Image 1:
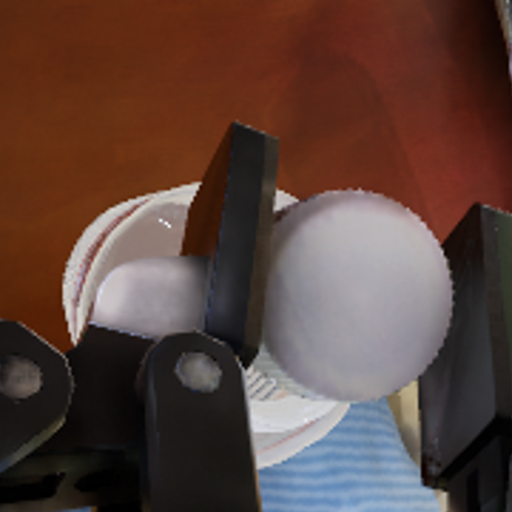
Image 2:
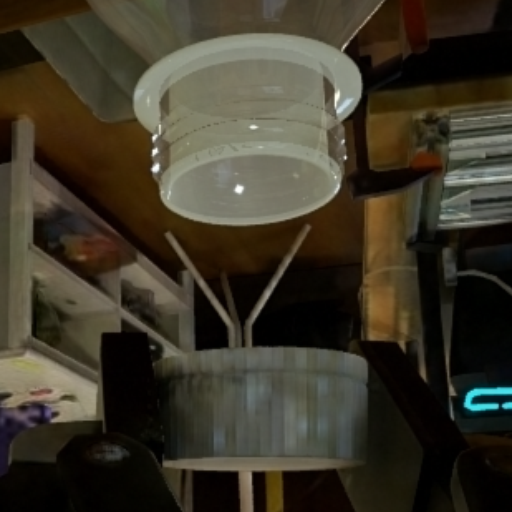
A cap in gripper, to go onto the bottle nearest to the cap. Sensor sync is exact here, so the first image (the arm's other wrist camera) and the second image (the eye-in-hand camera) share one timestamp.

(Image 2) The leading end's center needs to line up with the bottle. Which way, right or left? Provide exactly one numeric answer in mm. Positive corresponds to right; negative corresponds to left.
-0.5
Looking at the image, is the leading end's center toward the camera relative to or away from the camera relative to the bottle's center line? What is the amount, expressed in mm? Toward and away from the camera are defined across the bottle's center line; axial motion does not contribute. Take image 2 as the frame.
away, 10.6 mm
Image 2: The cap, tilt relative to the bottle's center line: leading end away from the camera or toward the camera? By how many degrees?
toward, 6°
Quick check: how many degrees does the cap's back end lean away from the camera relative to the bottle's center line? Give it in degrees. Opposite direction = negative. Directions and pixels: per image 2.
6
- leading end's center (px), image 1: (324, 299)
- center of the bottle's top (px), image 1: (287, 354)
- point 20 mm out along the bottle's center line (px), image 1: (318, 368)
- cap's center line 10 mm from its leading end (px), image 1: (345, 296)
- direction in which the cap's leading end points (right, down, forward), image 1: [-0.29, 0.08, 0.95]
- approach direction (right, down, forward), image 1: [-0.26, -0.02, 0.97]
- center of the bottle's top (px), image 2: (249, 191)
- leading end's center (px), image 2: (258, 364)
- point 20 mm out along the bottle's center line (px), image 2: (253, 329)
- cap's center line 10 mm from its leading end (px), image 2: (259, 433)
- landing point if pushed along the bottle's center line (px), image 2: (253, 220)
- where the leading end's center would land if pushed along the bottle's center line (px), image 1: (289, 291)
